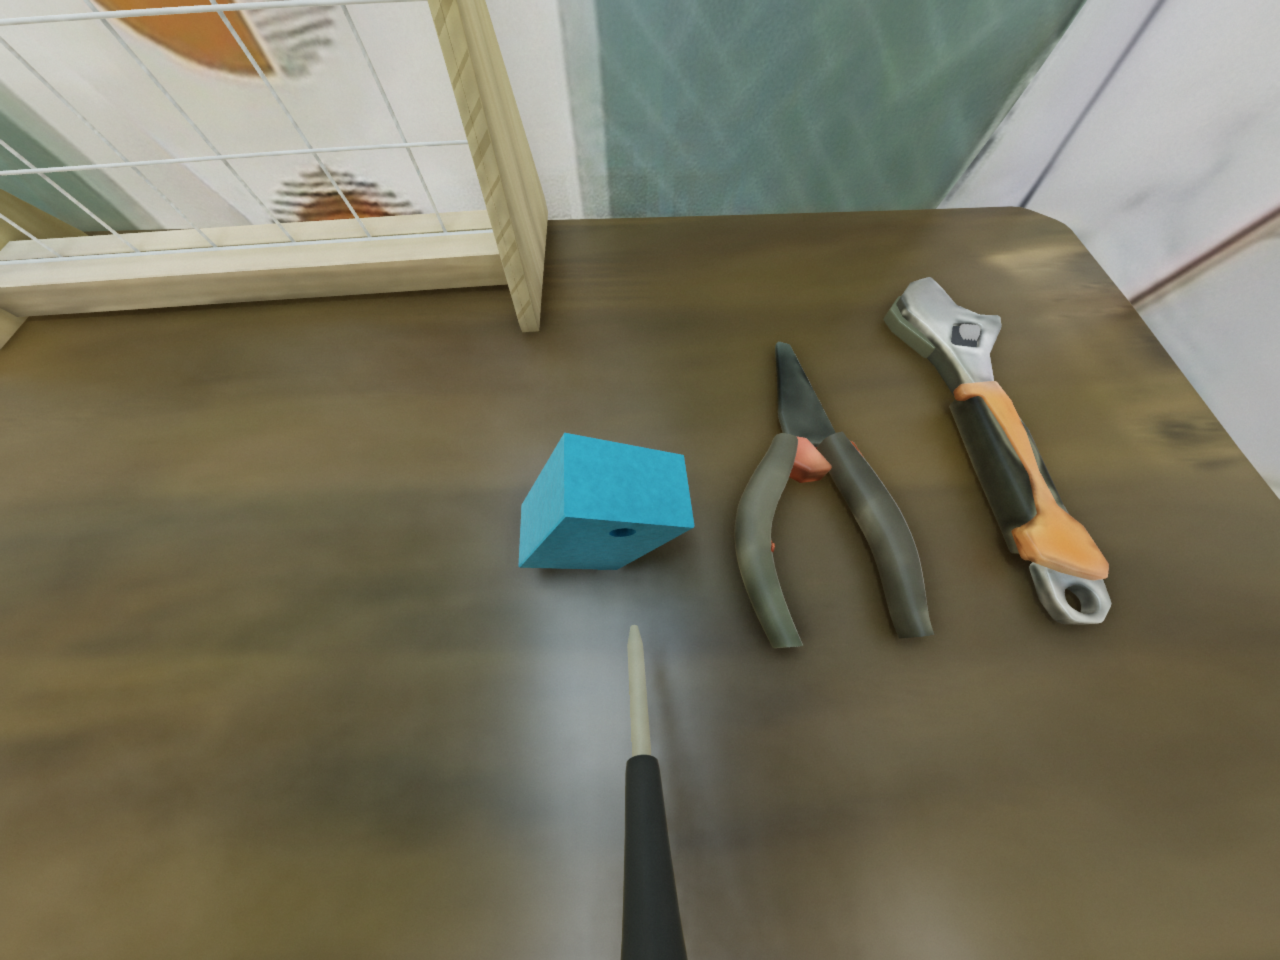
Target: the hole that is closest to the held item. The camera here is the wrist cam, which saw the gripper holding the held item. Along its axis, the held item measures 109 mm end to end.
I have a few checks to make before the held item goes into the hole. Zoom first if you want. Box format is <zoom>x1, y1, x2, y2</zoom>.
<zoom>490, 460, 790, 760</zoom>
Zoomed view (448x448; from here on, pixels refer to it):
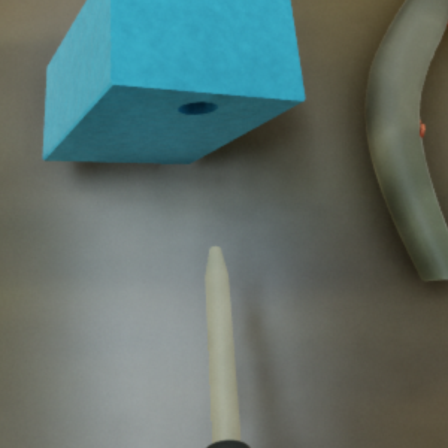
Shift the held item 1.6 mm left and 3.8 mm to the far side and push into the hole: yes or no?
No. That move goes the wrong way. Swing the held item's rear end 26° to the far side, pivoting on its leading end. Shift the held item 1.6 mm left and 3.8 mm to the near side. Then slide it straight in.
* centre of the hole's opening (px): (197,108)
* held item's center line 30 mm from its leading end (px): (225,415)
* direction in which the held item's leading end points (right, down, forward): [-0.07, -0.63, 0.77]
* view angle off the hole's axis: 73°
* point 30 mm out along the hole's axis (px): (207,251)
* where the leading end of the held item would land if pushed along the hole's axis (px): (205,113)
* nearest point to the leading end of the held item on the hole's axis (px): (207,248)
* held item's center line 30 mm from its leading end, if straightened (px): (227,420)
